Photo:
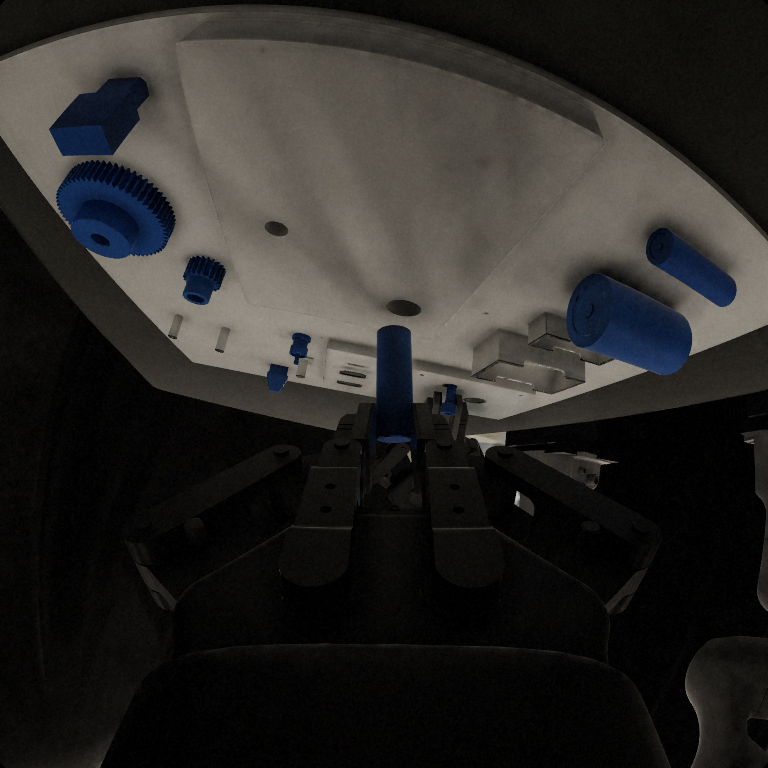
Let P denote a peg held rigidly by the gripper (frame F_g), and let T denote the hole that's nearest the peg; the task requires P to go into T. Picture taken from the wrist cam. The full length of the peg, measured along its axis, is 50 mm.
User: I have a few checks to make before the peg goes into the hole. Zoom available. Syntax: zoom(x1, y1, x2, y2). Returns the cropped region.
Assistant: zoom(300, 240, 510, 450)
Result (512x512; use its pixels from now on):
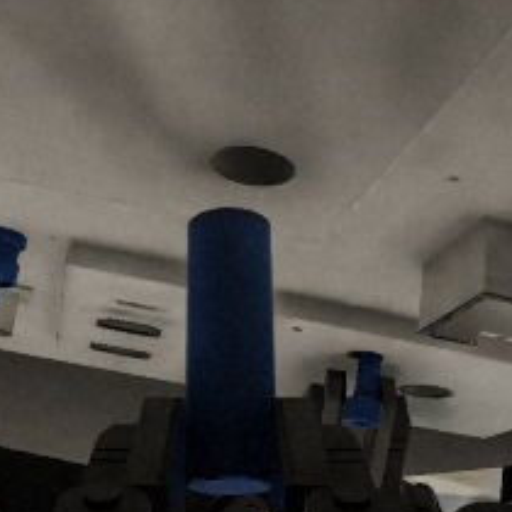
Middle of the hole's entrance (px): [252, 167]
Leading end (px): [228, 225]
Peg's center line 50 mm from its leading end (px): [229, 486]
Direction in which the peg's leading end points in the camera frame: [0.00, -0.95, 0.31]
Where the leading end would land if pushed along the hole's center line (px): [237, 165]
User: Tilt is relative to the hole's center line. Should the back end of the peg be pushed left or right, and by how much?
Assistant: Left, 8°
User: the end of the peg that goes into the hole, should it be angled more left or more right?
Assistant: right
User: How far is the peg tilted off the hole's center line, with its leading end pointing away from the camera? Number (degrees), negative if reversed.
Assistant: 4
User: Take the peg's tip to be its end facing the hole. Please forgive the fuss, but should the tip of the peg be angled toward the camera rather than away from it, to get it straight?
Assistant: Yes
